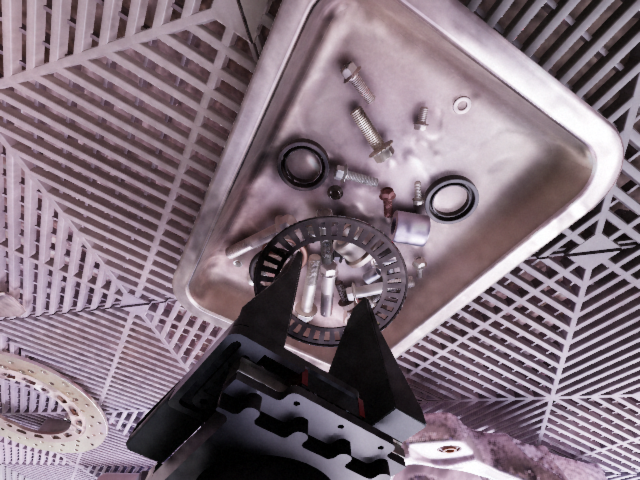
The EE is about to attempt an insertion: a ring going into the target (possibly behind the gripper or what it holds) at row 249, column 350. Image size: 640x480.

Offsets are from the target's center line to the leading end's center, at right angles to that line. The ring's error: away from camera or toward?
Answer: Away from the camera.

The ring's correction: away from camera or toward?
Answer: Toward the camera.

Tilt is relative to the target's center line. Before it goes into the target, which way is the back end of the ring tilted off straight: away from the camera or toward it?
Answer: The back end is tilted 11° toward the camera.

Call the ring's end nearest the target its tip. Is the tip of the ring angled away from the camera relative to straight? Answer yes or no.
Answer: yes

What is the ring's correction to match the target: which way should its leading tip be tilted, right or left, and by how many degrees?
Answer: Right, 4 degrees

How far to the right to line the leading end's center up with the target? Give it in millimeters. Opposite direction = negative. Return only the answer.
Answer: 10.9

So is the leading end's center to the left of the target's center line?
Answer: Yes
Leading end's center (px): [330, 286]
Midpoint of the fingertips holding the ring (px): [321, 290]
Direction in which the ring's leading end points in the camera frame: [0.02, -0.43, 0.90]
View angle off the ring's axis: 33°
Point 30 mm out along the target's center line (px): [349, 280]
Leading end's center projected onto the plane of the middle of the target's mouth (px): [332, 262]
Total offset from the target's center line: 16.3 mm
